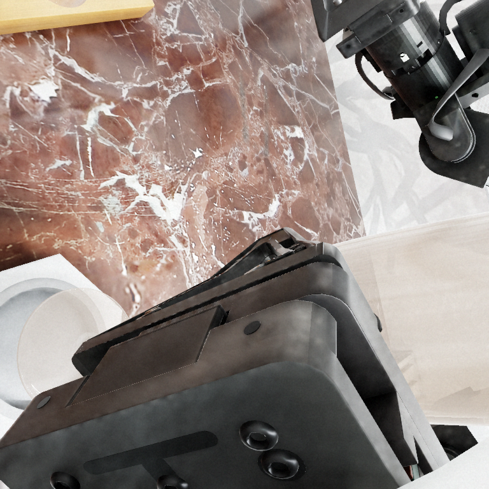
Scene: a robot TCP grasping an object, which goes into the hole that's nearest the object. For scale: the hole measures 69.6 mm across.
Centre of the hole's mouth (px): (46, 346)
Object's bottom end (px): (81, 350)
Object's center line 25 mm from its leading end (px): (106, 347)
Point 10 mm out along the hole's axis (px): (55, 345)
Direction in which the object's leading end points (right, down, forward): [-0.76, 0.20, 0.62]
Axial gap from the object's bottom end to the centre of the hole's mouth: 26.6 mm
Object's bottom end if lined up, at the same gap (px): (70, 343)
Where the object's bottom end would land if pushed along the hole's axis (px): (56, 352)
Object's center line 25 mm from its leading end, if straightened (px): (107, 346)

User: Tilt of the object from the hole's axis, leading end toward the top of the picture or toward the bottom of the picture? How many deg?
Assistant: 1 degree up

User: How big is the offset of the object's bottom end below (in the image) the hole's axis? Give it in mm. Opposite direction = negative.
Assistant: 4.2

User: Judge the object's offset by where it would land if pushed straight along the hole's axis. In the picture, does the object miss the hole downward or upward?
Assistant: It misses downward in the picture.

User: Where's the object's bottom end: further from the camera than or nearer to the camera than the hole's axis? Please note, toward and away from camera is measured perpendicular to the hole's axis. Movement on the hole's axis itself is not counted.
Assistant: Further

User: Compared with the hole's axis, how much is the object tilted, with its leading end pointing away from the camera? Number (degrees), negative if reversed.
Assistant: 1
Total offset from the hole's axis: 7.1 mm
